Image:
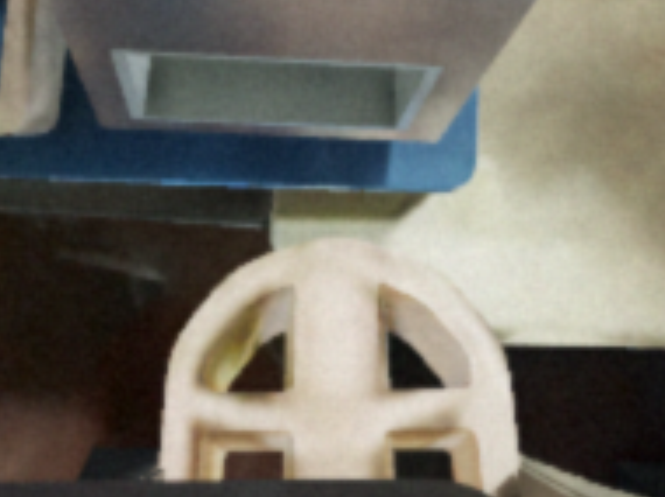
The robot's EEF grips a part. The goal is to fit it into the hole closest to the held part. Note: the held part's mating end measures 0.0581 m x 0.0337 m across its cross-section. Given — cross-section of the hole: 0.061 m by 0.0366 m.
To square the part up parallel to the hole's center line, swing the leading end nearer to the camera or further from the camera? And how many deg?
6° nearer
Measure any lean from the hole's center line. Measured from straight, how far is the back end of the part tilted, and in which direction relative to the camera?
6°, toward the camera
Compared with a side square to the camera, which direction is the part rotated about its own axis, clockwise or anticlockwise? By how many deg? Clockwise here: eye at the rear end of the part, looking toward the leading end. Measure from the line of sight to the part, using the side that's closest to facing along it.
1° clockwise
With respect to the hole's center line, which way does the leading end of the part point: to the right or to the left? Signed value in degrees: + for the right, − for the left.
-1
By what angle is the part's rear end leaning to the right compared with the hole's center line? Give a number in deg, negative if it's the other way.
1
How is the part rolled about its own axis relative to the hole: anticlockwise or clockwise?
anticlockwise
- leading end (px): (335,263)
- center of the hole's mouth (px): (275,94)
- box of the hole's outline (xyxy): [126, 54, 427, 128]
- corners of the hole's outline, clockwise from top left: (126,54), (427,69), (396,128), (143,116)
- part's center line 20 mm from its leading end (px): (336,369)
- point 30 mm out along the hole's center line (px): (269,231)
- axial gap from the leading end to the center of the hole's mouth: 36 mm
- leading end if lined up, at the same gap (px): (268,262)
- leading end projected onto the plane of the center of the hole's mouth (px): (335,95)
